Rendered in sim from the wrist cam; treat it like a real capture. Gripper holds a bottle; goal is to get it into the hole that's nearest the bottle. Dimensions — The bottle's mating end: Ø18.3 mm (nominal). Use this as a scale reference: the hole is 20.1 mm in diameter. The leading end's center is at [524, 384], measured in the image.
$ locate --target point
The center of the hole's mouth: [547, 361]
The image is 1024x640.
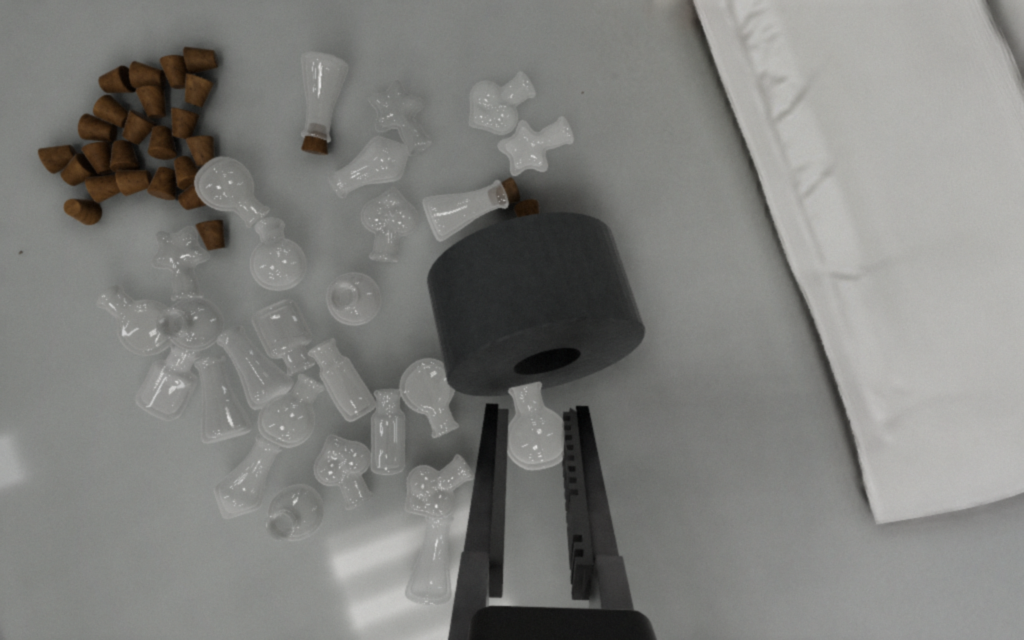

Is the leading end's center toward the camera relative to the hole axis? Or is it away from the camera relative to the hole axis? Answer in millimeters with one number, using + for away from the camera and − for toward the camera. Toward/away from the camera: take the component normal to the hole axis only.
1.8

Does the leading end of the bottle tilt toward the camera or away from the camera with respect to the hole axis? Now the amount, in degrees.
toward, 15°

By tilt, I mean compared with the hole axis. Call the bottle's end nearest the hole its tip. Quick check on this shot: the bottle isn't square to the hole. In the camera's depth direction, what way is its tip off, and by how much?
Toward the camera, 15°
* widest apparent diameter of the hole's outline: 69 px
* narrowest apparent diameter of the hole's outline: 21 px
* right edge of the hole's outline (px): [581, 353]
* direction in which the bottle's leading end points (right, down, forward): [-0.23, -0.97, 0.12]
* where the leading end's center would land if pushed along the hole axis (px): [520, 370]
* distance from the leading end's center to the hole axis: 8.3 mm
